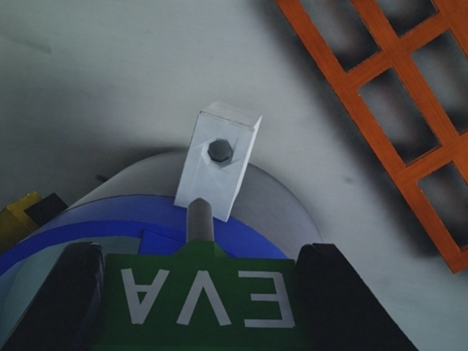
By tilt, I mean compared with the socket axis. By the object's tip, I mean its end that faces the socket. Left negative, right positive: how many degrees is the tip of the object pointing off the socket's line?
-12°
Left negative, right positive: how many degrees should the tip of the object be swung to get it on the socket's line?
12°
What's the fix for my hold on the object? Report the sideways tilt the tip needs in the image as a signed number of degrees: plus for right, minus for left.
12°
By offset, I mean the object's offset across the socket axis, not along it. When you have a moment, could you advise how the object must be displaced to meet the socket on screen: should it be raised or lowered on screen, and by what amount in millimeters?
Raised, 4.5 mm
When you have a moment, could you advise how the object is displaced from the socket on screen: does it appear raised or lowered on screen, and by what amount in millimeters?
Lowered, 4.5 mm
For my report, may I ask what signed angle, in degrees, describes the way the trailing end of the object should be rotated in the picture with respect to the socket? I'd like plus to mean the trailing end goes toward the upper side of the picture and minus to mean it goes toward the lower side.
+10°
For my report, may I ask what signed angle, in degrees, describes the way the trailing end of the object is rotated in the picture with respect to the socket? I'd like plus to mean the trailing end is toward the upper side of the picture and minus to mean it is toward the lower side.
-10°
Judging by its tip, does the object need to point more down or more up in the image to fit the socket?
down
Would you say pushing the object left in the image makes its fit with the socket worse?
No
